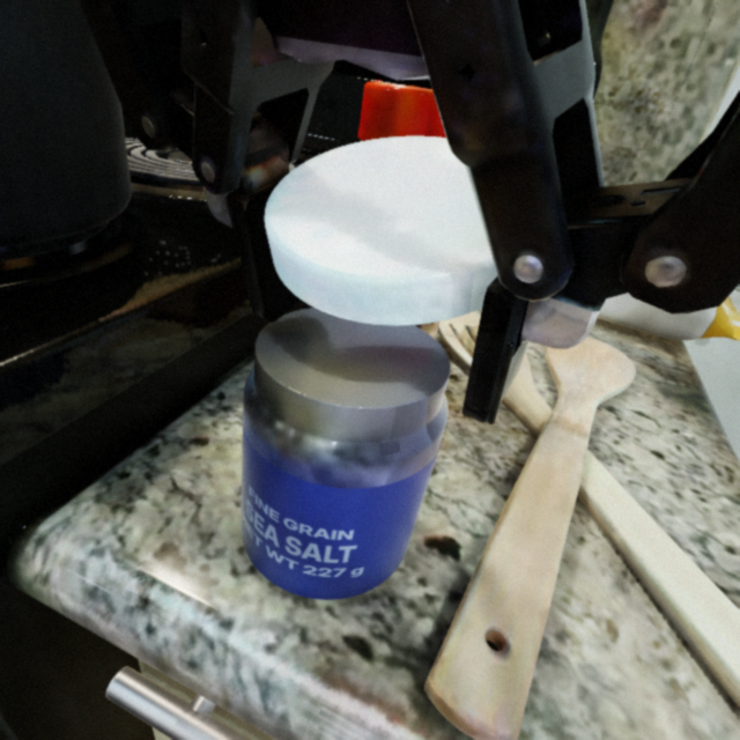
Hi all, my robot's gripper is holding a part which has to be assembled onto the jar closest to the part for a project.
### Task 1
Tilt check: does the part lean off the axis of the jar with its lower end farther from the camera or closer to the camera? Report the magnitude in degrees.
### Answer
18.1° farther
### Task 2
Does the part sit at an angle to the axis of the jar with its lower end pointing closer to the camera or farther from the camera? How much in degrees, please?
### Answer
18.1° farther
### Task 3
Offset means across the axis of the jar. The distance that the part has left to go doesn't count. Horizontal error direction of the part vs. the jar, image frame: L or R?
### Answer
R
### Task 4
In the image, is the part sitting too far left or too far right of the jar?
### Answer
Right
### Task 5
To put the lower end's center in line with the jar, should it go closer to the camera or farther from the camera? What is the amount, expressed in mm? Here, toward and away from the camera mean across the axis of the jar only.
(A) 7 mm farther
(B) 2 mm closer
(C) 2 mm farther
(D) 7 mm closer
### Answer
C
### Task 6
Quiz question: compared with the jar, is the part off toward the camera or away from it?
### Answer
Toward it
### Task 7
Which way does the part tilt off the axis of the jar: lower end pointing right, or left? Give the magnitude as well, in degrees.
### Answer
10.2° right
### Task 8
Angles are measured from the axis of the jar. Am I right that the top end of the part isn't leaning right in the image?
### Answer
Yes
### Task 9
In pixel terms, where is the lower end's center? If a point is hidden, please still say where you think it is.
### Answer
(402, 236)
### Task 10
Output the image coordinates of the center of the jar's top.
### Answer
(354, 347)
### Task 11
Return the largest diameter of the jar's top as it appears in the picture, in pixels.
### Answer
198
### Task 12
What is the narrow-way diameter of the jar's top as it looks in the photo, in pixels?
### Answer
99
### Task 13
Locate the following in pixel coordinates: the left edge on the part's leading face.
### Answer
(276, 235)
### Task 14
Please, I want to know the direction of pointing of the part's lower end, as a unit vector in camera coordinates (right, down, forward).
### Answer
[0.07, 0.65, 0.76]
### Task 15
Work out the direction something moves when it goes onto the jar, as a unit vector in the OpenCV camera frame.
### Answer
[-0.14, 0.83, 0.53]
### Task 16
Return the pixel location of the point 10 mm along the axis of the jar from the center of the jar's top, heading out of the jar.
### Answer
(359, 317)
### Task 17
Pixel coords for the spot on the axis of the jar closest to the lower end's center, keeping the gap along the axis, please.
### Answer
(371, 228)
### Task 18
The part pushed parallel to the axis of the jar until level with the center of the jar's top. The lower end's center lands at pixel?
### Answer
(381, 355)
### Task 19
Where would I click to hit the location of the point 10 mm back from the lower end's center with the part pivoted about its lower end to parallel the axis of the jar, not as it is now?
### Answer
(409, 195)
